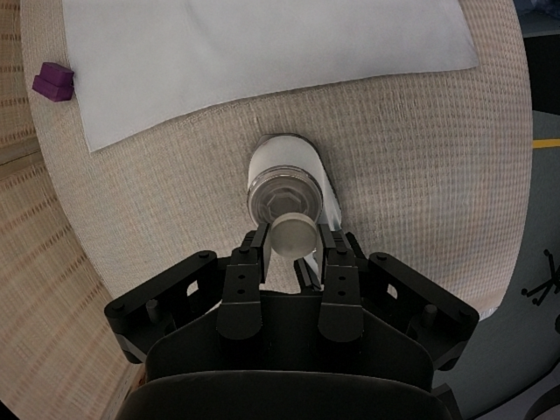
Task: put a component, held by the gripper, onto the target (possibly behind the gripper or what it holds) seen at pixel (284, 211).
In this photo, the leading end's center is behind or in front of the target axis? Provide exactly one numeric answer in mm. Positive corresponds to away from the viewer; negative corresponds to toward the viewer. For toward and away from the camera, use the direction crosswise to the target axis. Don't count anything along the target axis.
9.9

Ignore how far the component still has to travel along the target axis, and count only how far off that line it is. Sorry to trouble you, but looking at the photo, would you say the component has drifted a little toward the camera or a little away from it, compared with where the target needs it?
away
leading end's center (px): (293, 233)
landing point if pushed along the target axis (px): (293, 225)
